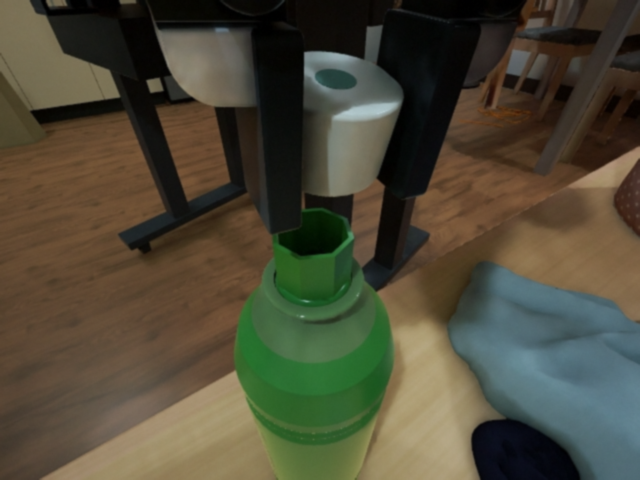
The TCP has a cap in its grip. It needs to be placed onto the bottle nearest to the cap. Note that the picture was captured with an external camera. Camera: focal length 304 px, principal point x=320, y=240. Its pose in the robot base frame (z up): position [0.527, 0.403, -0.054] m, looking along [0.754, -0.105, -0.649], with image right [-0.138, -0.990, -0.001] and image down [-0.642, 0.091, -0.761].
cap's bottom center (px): x=323, y=158
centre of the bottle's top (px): x=311, y=231
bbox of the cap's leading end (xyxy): [266, 127, 379, 198]
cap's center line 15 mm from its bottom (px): x=332, y=104
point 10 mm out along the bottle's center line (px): x=311, y=202
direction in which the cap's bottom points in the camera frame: [-0.12, 0.62, 0.78]
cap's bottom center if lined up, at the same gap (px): x=310, y=170
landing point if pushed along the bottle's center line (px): x=323, y=218
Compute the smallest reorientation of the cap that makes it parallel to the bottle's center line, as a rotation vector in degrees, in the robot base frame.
[-5, 12, 0]
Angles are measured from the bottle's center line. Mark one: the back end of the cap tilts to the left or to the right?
right
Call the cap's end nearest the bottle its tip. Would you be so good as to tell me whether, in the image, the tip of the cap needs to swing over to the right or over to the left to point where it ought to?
It needs to swing 6.6° over to the right.
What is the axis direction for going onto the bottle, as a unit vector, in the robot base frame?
[0.00, 0.00, -1.00]
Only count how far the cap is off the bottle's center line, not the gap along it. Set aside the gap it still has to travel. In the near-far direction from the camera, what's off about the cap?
It's too far from the camera.
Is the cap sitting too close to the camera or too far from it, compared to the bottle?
Too far
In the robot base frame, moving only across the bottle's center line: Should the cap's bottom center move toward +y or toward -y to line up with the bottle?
+y
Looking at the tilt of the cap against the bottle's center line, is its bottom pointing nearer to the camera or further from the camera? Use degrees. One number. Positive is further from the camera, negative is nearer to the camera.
+11.2
